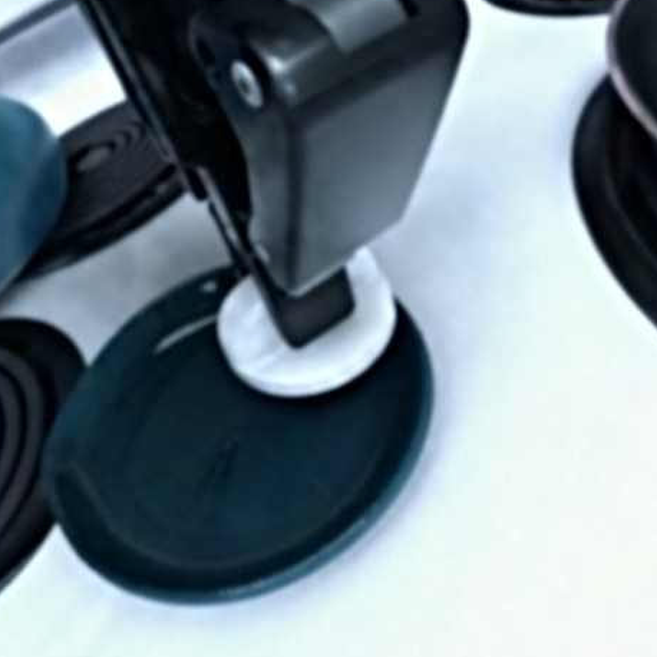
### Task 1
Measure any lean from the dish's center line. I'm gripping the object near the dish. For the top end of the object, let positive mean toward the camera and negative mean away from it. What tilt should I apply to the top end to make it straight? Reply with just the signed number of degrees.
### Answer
-2
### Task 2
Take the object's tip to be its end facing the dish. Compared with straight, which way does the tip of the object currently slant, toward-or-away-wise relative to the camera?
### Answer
Away from the camera
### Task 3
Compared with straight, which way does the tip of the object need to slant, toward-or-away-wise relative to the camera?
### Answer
Toward the camera
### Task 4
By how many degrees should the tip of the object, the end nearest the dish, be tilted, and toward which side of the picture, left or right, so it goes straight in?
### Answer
4° to the right
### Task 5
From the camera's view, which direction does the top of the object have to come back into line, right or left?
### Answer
Left
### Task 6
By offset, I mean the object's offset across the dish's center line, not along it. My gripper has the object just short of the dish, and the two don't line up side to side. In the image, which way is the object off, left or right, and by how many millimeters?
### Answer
Right, 34.6 mm
